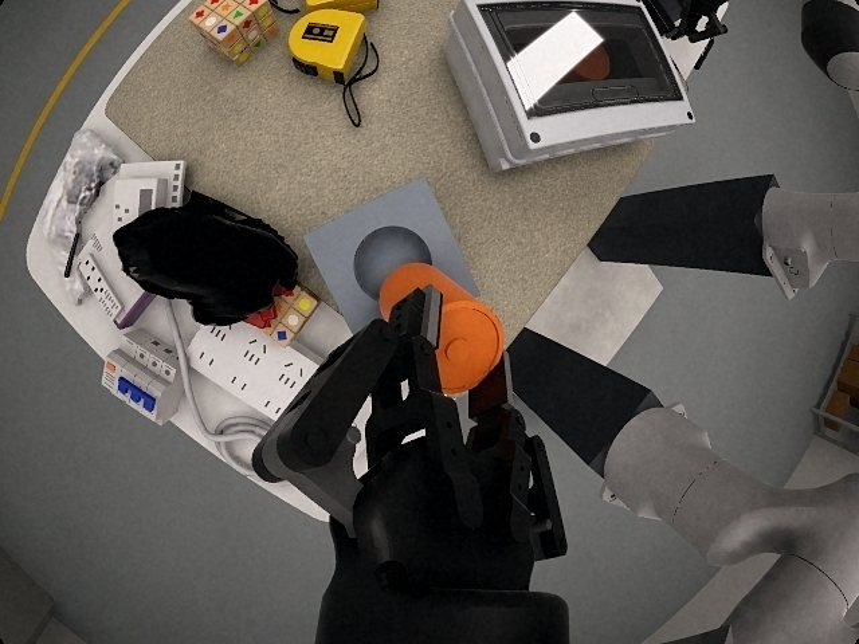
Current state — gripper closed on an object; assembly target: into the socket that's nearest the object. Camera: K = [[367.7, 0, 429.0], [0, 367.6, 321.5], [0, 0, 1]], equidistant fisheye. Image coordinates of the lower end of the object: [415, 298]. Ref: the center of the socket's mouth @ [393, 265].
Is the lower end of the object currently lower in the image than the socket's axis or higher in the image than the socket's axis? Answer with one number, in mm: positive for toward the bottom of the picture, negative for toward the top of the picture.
+21.9

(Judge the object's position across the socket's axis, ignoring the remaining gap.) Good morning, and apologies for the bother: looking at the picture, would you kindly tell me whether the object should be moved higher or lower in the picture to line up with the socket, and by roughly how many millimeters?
Higher, by 21.9 mm

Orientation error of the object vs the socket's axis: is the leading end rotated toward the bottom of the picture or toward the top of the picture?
Up

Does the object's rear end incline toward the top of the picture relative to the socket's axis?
No

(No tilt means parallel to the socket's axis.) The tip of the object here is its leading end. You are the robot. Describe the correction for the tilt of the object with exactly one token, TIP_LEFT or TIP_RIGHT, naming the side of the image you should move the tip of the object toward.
TIP_RIGHT

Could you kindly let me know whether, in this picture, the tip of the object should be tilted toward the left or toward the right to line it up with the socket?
The tip should be tilted toward the right.

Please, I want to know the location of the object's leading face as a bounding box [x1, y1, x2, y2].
[378, 262, 449, 332]

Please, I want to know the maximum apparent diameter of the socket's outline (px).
79 px

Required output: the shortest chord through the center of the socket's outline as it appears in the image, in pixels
77 px

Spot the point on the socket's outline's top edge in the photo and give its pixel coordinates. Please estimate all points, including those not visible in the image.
[392, 225]

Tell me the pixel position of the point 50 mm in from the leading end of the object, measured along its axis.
[438, 326]

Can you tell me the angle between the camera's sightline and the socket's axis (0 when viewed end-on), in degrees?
3.1 degrees

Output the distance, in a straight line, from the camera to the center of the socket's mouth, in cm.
24.6 cm

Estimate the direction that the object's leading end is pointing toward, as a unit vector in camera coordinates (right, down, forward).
[-0.28, -0.36, 0.89]

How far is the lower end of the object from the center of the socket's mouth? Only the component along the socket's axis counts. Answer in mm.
Hard to tell from nearly end-on: about 0 to 24 mm. A look from the side would settle it.

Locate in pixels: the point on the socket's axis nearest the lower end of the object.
[393, 265]

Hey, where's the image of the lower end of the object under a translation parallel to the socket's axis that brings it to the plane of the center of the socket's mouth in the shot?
[414, 297]
